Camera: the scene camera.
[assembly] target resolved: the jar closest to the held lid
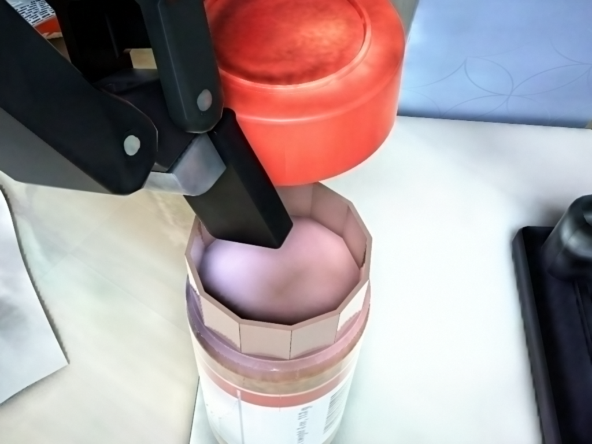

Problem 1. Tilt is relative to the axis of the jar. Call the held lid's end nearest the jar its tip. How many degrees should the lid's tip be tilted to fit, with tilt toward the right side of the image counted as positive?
-2°
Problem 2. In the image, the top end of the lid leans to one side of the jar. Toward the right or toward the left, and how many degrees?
Toward the left, 2°
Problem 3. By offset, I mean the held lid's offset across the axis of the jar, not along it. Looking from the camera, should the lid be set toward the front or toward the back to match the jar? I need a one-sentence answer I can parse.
It should be set toward the front.
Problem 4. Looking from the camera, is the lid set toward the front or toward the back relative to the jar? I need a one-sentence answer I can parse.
It is set toward the back.
